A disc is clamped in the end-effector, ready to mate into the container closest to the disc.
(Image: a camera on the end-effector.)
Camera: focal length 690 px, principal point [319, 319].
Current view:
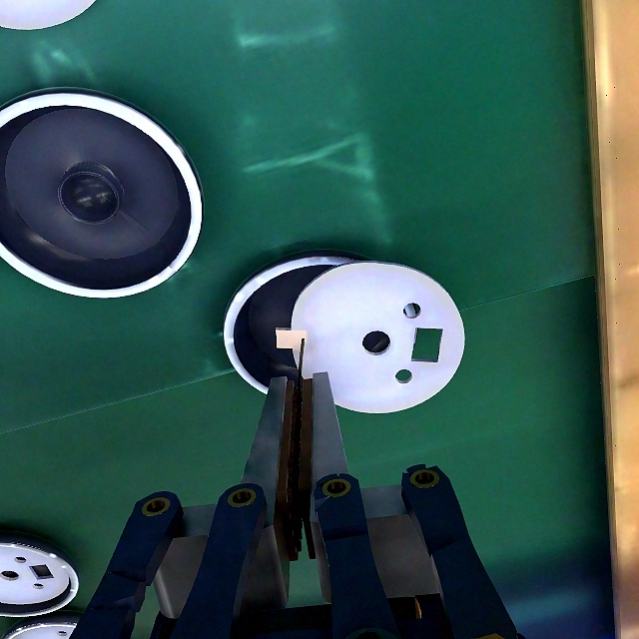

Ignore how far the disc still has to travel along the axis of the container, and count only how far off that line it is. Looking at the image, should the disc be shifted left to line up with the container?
Yes

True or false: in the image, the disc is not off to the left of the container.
True

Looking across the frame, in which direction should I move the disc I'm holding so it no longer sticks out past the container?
To the left.

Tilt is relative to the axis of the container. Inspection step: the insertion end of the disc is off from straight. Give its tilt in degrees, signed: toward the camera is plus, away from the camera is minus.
-11°

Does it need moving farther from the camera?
Yes.
